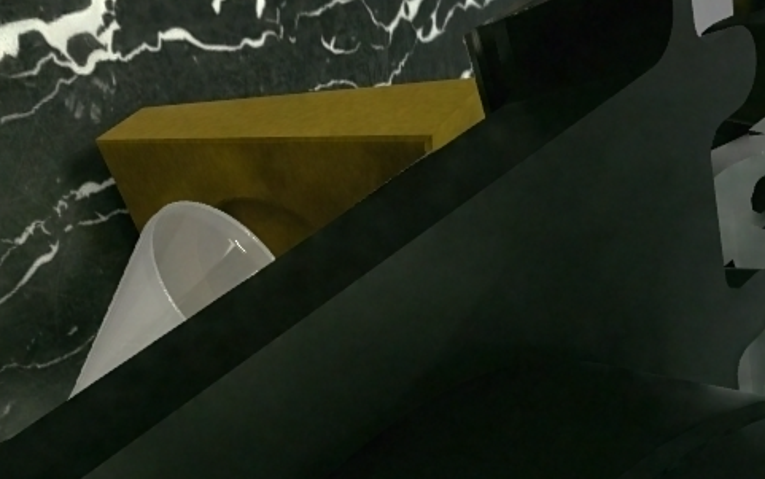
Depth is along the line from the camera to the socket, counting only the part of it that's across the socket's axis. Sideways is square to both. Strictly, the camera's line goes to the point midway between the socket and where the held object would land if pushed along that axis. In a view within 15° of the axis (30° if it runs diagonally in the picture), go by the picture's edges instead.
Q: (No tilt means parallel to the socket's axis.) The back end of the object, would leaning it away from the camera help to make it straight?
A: Yes
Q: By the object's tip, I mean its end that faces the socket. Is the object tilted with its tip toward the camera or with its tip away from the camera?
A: It's tilted 3° with its tip away from the camera.
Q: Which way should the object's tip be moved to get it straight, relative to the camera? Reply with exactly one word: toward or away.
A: toward
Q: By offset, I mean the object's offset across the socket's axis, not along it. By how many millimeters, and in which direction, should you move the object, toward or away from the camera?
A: 13.8 mm toward the camera
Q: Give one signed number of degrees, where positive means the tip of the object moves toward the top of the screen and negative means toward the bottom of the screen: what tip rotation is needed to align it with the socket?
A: 2
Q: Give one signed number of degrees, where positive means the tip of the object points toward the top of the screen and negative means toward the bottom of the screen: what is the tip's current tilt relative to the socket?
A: -2
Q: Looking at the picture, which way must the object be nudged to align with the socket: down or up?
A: Down
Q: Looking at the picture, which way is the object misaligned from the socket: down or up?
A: Up
